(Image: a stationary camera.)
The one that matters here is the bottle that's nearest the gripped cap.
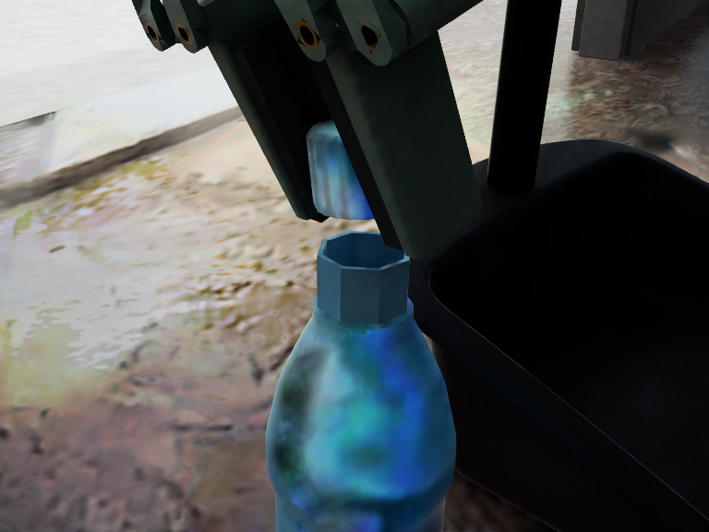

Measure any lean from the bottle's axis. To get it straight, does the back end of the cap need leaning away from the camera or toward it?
Toward the camera

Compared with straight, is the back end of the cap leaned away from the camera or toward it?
Away from the camera

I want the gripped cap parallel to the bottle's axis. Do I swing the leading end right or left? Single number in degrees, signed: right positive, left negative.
-7

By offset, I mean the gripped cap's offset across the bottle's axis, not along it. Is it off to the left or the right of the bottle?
right

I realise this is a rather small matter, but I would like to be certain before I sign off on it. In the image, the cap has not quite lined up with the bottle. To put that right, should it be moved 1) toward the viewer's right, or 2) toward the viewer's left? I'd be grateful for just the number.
2

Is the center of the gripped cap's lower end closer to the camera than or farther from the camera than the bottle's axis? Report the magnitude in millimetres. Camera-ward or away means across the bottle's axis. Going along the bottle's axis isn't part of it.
10.1 mm closer

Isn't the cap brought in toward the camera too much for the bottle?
Yes
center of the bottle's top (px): [364, 249]
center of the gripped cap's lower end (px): [376, 200]
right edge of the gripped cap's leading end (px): [440, 194]
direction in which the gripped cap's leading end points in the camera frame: [0.11, 0.93, 0.36]
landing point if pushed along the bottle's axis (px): [375, 266]
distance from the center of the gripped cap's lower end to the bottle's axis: 10.5 mm
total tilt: 9°
